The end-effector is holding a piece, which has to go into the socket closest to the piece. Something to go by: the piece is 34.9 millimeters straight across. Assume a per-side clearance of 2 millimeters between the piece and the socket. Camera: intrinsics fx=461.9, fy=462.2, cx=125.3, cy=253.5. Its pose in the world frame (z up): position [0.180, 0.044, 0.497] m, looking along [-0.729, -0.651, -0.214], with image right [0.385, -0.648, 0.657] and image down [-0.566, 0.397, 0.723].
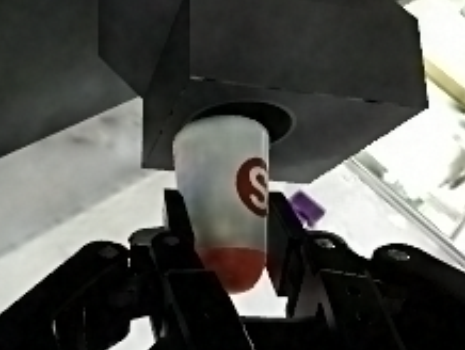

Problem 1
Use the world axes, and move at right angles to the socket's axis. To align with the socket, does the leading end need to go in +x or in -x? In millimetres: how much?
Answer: +x, 1 mm
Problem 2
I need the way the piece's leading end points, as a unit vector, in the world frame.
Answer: [0.41, -0.53, -0.74]
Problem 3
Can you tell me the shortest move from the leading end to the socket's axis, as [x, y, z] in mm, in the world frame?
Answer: [1.5, -5.0, 4.6]
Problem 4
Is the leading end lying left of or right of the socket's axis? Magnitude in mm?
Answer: left, 6 mm
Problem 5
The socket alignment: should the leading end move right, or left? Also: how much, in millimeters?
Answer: right, 6 mm
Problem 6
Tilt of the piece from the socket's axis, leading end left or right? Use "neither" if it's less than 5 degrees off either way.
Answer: neither
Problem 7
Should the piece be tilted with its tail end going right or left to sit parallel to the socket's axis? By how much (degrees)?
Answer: left, 1 degree
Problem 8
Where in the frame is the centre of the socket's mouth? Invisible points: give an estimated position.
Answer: (237, 129)
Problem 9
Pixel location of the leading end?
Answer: (219, 134)
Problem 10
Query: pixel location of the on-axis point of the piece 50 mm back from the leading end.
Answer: (223, 266)
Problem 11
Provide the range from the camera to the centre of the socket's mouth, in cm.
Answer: 18.6 cm
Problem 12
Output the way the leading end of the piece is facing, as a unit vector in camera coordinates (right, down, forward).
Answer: [0.01, -0.98, 0.20]
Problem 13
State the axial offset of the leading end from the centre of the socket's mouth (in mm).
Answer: 3 mm
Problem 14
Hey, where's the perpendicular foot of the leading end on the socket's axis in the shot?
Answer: (237, 136)
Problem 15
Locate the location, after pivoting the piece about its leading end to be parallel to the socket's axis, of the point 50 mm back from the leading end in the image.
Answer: (222, 266)
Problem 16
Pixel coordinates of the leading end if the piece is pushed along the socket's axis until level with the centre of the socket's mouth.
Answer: (219, 127)
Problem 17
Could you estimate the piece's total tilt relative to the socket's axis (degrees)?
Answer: 1 degree
